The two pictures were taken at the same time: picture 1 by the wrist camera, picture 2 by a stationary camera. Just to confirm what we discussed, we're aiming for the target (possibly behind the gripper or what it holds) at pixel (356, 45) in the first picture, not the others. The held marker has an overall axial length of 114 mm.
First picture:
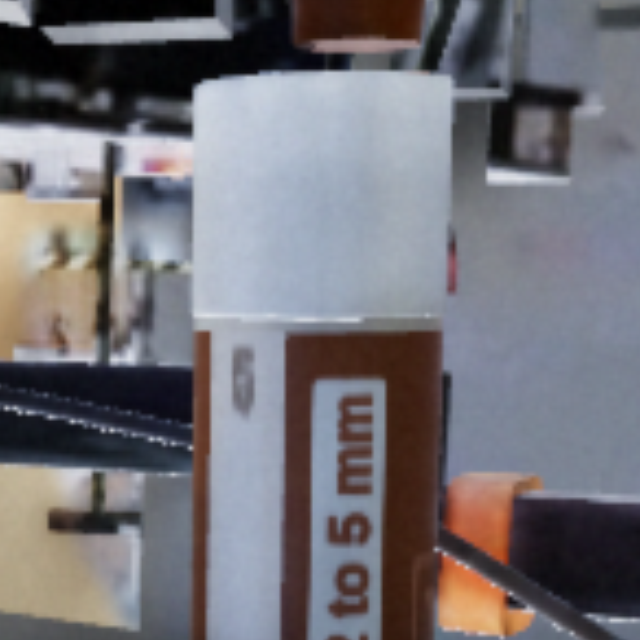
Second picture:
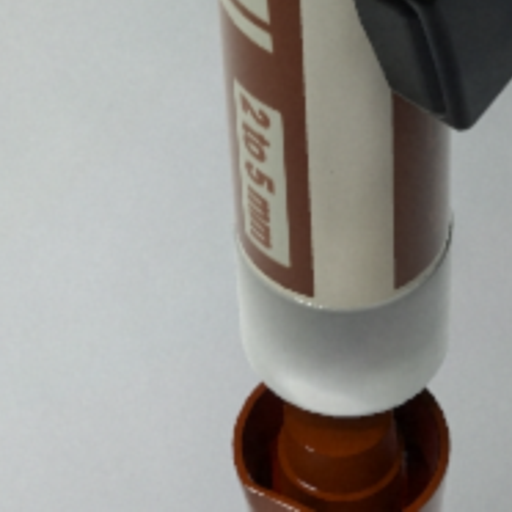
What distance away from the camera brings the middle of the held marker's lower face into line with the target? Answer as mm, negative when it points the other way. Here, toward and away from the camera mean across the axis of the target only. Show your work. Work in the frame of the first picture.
The first picture: leading end at [322, 81], target at [356, 45]
The second picture: leading end at [346, 328], target at [338, 409]
Let g be the gap along the axis, d the offset away from the first picture's camera, and s the offset to the right in the first picture
s ≈ -2.3 mm
In the first picture it looks 2.4 mm out along the axis: 1.0 g + 0.1 d = 2.4
In the second picture it looks 6.8 mm out along the axis: 0.54 g - 0.72 d - 0.44 s = 6.8
Solving: g = 3.0 mm, d = -5.8 mm
So: 5.8
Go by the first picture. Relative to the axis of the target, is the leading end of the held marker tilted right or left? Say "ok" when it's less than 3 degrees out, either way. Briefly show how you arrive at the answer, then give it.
Leading end at [322, 81]
30 mm back along its center line: [313, 503]
If it were straight, that would be at [305, 503]
The difference has a component of 7.9 px right
At about 14.16 px/mm, that's 7.9 / 14.16 = 0.6 mm
Its back end leans asin(0.6 / 30) = 1° that way, so its leading end points left
So: ok
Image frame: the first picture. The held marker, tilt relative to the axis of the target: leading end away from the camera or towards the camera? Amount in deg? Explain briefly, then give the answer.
If it were straight, the held marker would be seen about 85° from end-on
It's seen about 86° from end-on
Its back end leans 86 - 85 = 1° away from the camera, so its leading end points towards the camera
So: 1 degree towards
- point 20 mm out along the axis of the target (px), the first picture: [345, 322]
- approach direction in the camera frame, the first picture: [0.01, -0.99, -0.11]
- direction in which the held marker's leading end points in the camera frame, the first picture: [-0.01, -0.99, -0.12]
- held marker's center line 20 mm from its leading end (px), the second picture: [341, 193]
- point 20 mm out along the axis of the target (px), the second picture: [330, 274]
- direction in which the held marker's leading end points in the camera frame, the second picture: [0.13, 0.62, 0.77]
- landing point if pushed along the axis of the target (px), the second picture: [347, 348]
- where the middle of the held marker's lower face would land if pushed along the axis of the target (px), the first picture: [323, 37]
